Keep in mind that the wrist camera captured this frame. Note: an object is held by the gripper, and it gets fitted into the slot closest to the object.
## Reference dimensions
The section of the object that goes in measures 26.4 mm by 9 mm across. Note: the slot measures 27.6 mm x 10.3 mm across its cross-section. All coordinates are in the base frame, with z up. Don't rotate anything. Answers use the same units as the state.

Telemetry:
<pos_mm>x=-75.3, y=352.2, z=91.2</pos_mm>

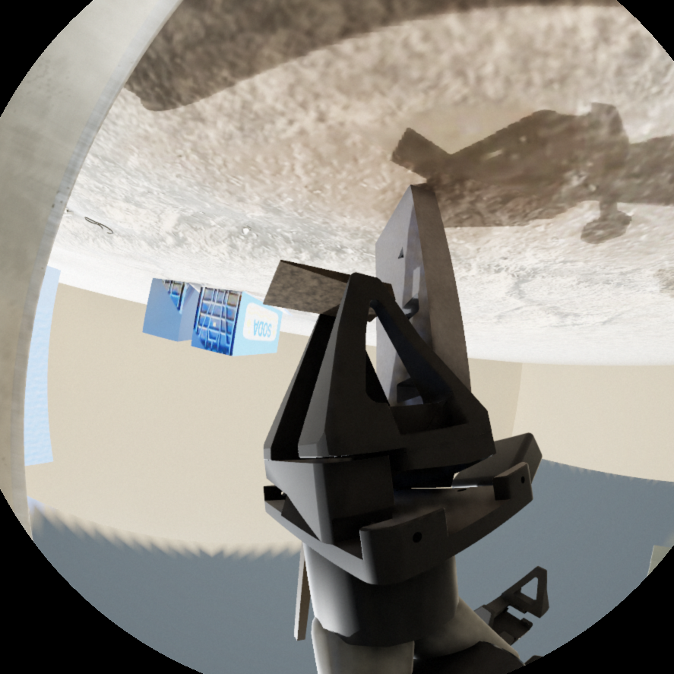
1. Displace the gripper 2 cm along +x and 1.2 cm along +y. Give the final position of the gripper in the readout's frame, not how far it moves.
x=-55.3, y=364.2, z=91.2
